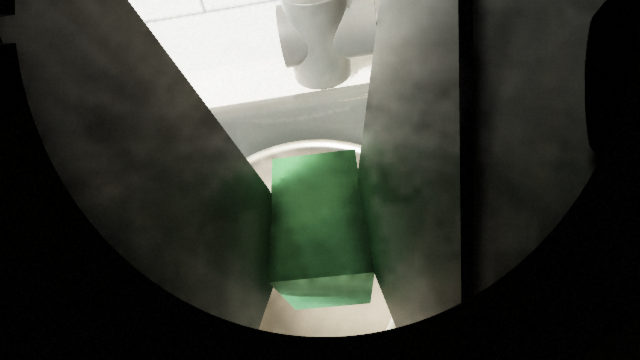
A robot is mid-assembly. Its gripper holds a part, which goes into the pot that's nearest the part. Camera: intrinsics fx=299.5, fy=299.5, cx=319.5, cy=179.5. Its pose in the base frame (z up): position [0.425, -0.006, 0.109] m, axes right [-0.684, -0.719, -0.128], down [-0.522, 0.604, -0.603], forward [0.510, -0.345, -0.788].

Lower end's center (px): (328, 253)
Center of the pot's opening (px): (301, 242)
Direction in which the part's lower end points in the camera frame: [0.11, 0.54, 0.83]
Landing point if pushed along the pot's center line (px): (330, 260)
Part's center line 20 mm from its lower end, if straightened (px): (321, 228)
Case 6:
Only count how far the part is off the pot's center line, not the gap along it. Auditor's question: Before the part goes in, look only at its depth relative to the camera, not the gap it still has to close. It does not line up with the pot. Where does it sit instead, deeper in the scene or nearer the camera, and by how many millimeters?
Nearer the camera, 11.4 mm
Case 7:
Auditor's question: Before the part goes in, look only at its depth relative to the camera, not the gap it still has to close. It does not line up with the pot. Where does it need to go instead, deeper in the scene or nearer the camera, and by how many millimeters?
Deeper in the scene, 11.4 mm
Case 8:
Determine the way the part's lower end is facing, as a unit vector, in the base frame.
[0.07, -0.04, -1.00]
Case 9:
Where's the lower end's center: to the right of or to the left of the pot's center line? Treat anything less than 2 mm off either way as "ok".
Right
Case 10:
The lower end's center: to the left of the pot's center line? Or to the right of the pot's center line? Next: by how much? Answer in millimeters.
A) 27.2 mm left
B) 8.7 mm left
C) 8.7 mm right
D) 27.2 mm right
C
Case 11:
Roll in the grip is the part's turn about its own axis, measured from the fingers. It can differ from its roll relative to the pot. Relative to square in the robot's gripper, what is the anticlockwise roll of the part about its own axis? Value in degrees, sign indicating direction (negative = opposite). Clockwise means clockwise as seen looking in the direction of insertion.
-1.1
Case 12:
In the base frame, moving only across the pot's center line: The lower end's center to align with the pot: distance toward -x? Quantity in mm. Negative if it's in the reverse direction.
-14.1
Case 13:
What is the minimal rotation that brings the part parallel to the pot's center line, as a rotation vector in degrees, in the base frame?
[2, 4, 0]
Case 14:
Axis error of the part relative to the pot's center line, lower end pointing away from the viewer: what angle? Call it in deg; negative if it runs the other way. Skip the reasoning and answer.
4.3
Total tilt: 4.4°
